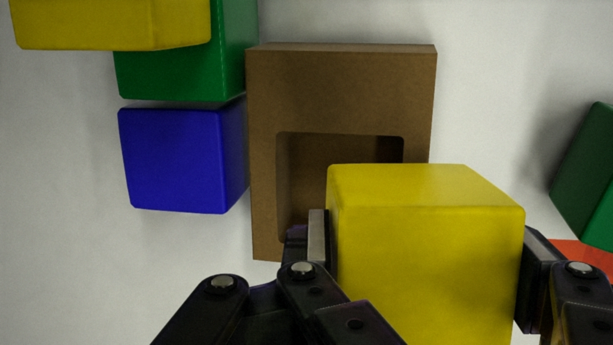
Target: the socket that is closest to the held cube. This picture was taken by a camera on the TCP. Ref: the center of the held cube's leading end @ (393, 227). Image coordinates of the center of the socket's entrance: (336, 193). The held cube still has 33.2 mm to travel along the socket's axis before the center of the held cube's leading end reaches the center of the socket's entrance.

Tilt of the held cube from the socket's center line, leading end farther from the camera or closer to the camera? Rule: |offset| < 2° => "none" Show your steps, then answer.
Leading end at (393, 227)
50 mm back along its center line: (422, 295)
If it were straight, that would be at (386, 305)
The difference has a component of 17.2 px closer to the camera
At about 3.16 px/mm, that's 17.2 / 3.16 = 5.4 mm
Its tail end leans asin(5.4 / 50) = 6° that way, so its leading end points farther from the camera
Final answer: farther

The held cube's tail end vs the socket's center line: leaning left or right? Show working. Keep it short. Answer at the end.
Leading end at (393, 227)
50 mm back along its center line: (422, 295)
If it were straight, that would be at (386, 305)
The difference has a component of 32.7 px right
At about 3.75 px/mm, that's 32.7 / 3.75 = 8.7 mm
Its tail end leans asin(8.7 / 50) = 10° that way, so its leading end points left
Final answer: right

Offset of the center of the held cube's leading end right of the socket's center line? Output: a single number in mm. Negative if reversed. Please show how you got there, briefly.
Leading end at (393, 227), socket at (336, 193)
Gap along the axis ≈ 33.2 mm
Pushed straight in, it lands at (396, 194)
Its miss has a component of 57.9 px right
Scale that way ≈ 2.32 px/mm
Offset = 57.9 / 2.32 = 25.0 mm
Final answer: +25.0

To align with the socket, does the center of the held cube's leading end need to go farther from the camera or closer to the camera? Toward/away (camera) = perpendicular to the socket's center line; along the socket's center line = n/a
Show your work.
Leading end at (393, 227), socket at (336, 193)
Gap along the axis ≈ 33.2 mm
Pushed straight in, it lands at (396, 194)
Its miss has a component of 13.0 px closer to the camera
Scale that way ≈ 2.14 px/mm
Offset = 13.0 / 2.14 = 6.1 mm
Final answer: farther

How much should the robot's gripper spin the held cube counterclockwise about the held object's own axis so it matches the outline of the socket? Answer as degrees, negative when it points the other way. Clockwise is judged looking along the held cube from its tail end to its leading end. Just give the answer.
0
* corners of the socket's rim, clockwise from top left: (274, 130), (404, 136), (396, 254), (277, 243)
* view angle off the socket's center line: 23°
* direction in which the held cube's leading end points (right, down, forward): [0.01, -0.26, 0.97]
